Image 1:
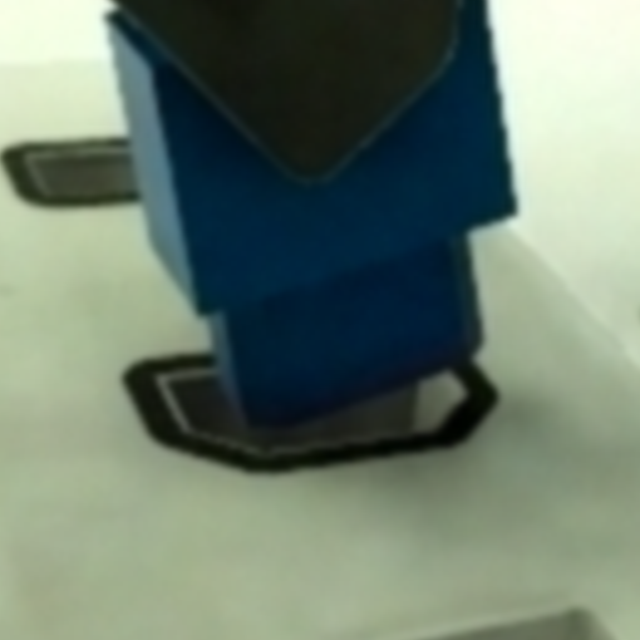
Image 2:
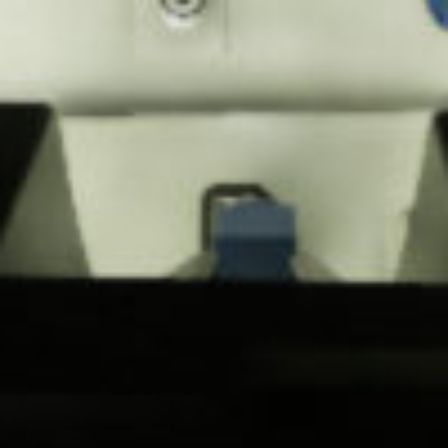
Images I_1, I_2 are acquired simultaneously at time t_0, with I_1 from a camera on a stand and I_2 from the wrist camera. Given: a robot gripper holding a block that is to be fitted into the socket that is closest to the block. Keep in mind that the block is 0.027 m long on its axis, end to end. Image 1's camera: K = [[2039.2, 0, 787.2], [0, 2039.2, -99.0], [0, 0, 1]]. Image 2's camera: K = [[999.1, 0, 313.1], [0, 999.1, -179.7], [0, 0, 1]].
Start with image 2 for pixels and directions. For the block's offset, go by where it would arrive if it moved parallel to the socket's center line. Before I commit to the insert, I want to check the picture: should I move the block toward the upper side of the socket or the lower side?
Move it toward the lower side in the picture.
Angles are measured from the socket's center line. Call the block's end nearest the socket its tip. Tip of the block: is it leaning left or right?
Right.
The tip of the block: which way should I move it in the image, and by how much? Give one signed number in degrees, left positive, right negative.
5.8°
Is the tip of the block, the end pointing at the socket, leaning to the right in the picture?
Yes
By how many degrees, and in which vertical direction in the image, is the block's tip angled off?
14.3° up
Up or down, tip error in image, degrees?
Up 14.3°
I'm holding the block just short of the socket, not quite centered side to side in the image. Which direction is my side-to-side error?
Rightward.
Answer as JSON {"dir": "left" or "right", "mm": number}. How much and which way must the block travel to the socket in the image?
{"dir": "left", "mm": 1.8}
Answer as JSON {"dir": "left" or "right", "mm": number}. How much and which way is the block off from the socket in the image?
{"dir": "right", "mm": 1.8}
